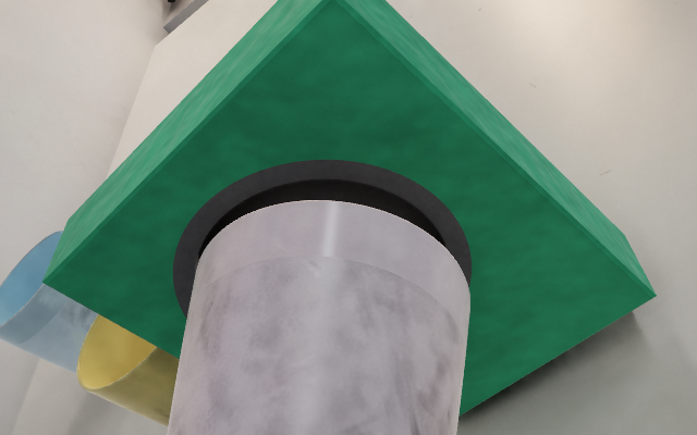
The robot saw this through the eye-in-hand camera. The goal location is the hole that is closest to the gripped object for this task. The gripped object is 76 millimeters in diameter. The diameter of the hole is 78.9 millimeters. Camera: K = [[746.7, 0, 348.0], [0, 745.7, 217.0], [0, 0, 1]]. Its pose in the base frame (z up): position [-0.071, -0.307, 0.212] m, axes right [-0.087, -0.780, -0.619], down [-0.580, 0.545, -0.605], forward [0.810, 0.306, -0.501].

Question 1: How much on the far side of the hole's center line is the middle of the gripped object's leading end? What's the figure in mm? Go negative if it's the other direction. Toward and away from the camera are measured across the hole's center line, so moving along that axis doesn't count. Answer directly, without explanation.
-12.6
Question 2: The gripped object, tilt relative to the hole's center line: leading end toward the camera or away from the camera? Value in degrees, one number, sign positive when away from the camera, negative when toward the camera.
-5
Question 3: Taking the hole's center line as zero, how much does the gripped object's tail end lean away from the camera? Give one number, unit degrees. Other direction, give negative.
5
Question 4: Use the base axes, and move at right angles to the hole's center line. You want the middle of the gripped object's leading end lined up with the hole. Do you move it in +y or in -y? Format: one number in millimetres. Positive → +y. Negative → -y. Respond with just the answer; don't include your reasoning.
9.6
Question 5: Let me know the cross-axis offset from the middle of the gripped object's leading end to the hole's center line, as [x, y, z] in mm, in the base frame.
[0.6, 9.6, -8.5]
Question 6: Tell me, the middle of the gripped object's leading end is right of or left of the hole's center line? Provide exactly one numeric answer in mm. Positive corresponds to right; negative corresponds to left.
2.2
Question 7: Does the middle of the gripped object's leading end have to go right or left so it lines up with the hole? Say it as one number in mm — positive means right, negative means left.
-2.2
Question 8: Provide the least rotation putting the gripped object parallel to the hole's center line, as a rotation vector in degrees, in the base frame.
[0, -1, 9]
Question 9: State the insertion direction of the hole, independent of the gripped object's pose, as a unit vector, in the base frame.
[1.00, -0.06, 0.00]
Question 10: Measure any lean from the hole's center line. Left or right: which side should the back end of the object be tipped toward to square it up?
Right
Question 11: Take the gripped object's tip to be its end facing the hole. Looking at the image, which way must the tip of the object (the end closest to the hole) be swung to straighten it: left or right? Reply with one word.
left
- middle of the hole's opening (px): (323, 283)
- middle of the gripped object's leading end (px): (331, 301)
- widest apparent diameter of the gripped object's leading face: 275 px
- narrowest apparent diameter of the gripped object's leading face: 181 px
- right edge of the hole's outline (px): (450, 280)
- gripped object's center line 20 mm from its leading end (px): (323, 360)
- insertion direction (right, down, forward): [-0.04, -0.61, 0.79]
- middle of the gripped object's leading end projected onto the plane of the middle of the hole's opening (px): (330, 252)
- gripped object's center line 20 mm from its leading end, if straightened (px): (333, 356)
